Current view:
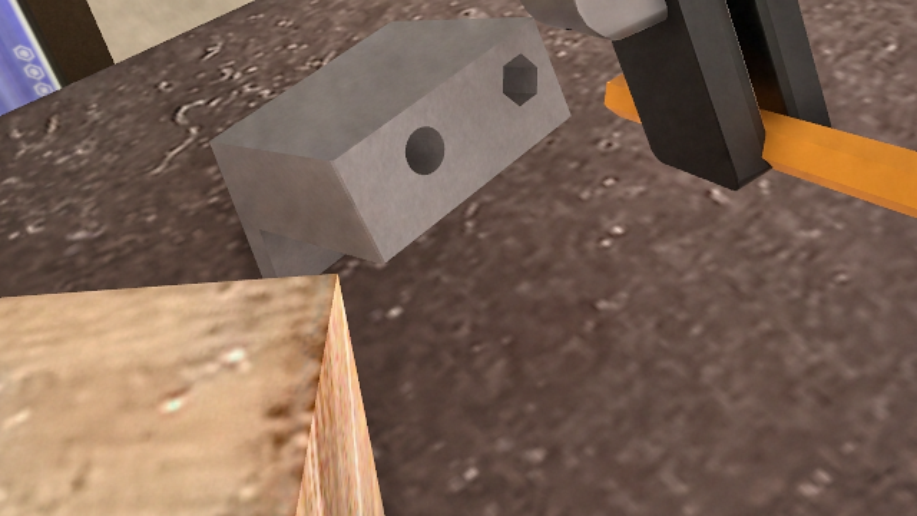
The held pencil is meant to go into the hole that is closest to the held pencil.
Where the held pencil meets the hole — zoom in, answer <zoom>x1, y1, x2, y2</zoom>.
<zoom>440, 0, 660, 220</zoom>
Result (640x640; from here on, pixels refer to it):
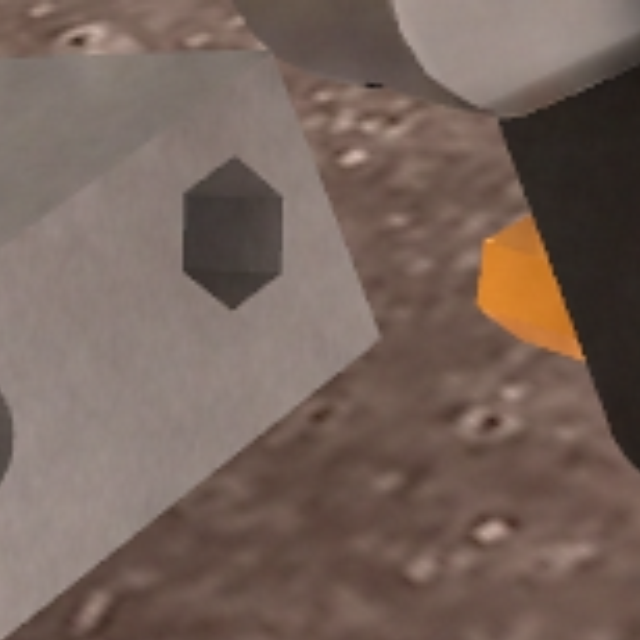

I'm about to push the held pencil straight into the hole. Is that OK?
No. Swing the held pencil's back end 8° toward the top of the picture and 13° further from the camera, pivoting on its leading end. Move the held pencil 1.8 mm toward the top of the picture and 1.5 mm nearer to the camera. Then slide it straight in.

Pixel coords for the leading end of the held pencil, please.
(528, 275)

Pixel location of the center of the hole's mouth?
(233, 233)

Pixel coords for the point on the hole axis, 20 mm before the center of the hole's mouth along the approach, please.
(444, 241)

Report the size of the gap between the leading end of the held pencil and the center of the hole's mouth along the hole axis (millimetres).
25.9 mm

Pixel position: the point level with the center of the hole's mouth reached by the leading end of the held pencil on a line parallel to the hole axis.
(248, 261)
